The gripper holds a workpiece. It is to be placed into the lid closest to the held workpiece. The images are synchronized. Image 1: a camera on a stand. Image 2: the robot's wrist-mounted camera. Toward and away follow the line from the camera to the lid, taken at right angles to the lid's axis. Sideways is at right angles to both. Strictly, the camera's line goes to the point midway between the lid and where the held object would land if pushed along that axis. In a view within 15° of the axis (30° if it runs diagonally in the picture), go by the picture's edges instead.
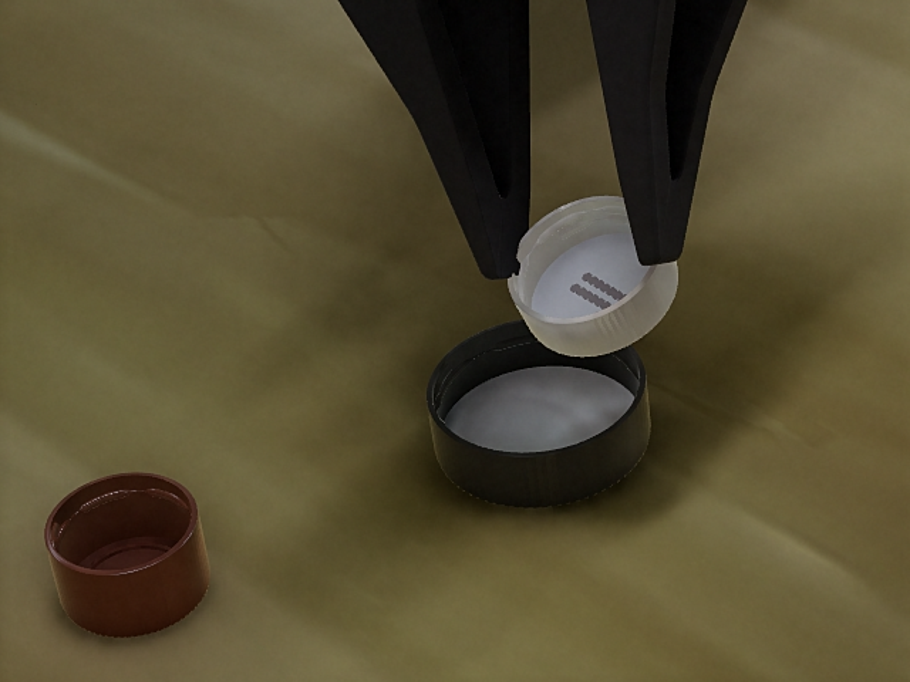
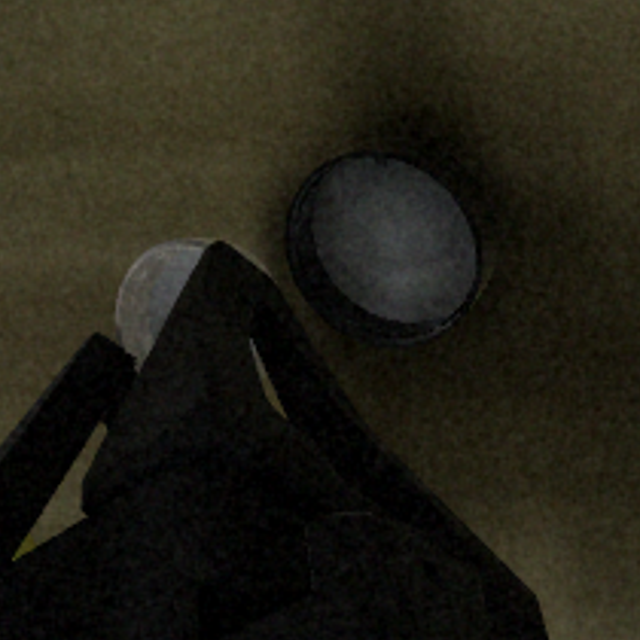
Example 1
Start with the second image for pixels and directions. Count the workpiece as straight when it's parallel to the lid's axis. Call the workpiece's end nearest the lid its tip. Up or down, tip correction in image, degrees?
Up 13°
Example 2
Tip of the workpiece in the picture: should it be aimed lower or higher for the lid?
higher
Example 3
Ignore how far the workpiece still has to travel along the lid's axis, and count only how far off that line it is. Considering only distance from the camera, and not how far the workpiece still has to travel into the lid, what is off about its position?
It is too far from the camera
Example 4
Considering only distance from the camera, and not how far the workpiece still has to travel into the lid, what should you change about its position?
Move it closer to the camera
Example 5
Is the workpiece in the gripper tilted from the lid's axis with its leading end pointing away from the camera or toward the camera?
away
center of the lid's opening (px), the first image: [535, 384]
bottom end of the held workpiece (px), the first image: [603, 294]
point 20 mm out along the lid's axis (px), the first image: [525, 304]
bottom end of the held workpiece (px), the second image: [214, 318]
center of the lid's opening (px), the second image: [379, 253]
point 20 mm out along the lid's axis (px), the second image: [341, 288]
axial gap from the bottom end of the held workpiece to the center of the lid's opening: 3.18 cm
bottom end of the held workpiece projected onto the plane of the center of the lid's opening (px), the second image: [287, 261]
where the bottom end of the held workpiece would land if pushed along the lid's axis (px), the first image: [618, 425]
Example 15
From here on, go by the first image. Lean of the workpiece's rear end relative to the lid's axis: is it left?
yes
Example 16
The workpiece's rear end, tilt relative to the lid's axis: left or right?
left
